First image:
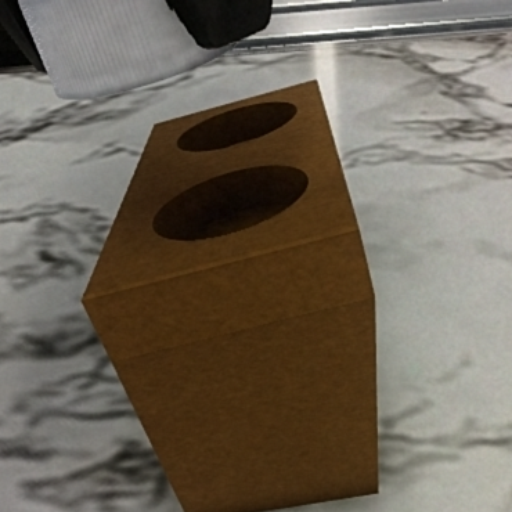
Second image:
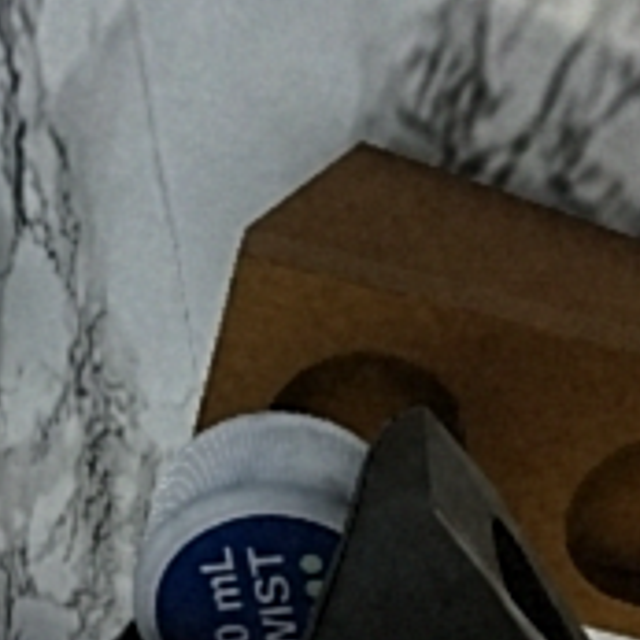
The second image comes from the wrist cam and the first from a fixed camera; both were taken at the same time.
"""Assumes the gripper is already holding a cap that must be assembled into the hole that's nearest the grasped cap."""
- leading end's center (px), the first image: [148, 65]
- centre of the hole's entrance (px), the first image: [229, 200]
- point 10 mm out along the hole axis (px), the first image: [213, 152]
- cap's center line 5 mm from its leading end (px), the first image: [137, 33]
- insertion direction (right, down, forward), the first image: [0.25, 0.81, 0.53]
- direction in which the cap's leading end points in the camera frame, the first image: [0.24, 0.81, 0.53]
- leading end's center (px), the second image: [279, 525]
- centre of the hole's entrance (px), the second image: [362, 446]
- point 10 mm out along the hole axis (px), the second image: [366, 482]
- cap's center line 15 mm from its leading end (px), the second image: [273, 614]
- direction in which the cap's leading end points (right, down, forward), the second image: [0.06, -0.33, 0.94]
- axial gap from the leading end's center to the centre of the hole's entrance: 30.4 mm
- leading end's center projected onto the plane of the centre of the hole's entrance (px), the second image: [286, 407]
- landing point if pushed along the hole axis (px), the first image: [209, 232]
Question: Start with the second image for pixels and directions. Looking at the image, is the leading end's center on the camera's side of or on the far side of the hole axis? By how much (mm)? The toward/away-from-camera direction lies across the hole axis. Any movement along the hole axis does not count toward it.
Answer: camera's side, 7.1 mm
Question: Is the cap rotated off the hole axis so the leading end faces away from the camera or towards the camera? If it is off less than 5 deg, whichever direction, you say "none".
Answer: none
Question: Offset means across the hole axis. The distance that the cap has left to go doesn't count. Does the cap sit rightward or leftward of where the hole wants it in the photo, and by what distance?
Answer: Leftward, 11.6 mm
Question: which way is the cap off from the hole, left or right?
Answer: left
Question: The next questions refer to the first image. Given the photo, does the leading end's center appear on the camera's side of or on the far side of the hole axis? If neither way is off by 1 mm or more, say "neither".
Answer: camera's side
